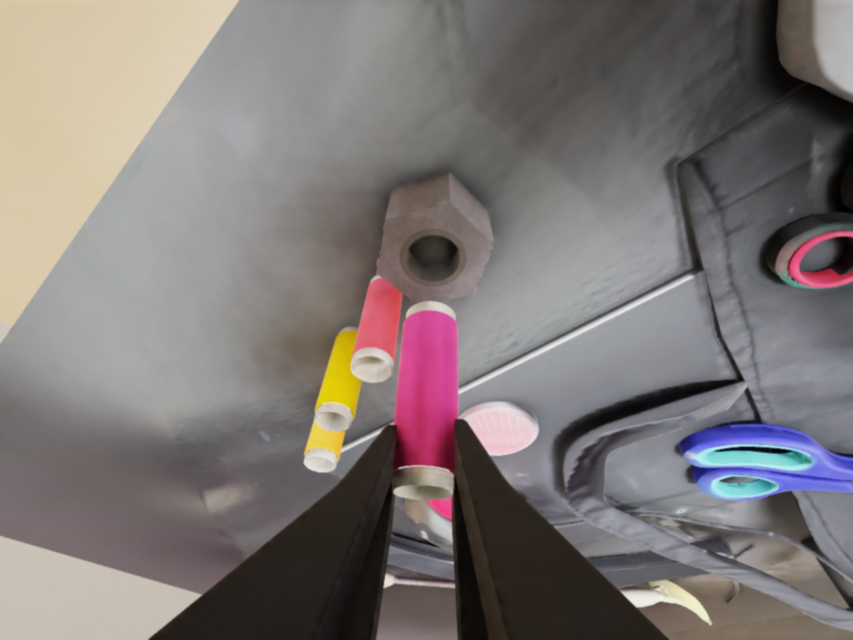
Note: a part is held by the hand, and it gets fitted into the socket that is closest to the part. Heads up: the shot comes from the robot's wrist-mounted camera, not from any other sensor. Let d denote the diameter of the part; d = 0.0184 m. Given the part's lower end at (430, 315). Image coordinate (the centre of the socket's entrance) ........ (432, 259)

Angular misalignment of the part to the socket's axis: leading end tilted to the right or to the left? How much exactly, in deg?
right, 1°
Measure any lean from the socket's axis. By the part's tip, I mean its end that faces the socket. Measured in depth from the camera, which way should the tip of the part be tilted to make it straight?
Away from the camera
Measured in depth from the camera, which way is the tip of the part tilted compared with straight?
Toward the camera
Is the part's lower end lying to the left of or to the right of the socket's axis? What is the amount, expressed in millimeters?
left, 0.2 mm
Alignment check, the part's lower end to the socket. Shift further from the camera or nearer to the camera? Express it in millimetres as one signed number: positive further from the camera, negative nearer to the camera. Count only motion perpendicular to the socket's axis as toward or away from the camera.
-4.4
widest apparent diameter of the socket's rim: 54 px
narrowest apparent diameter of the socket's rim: 46 px
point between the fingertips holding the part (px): (425, 439)
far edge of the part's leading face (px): (430, 330)
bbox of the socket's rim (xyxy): [406, 234, 459, 281]
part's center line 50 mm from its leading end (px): (424, 464)
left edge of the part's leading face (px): (406, 314)
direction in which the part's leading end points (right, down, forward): [0.04, -0.80, 0.60]
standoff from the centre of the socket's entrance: 29.7 mm
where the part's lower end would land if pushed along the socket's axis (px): (432, 268)
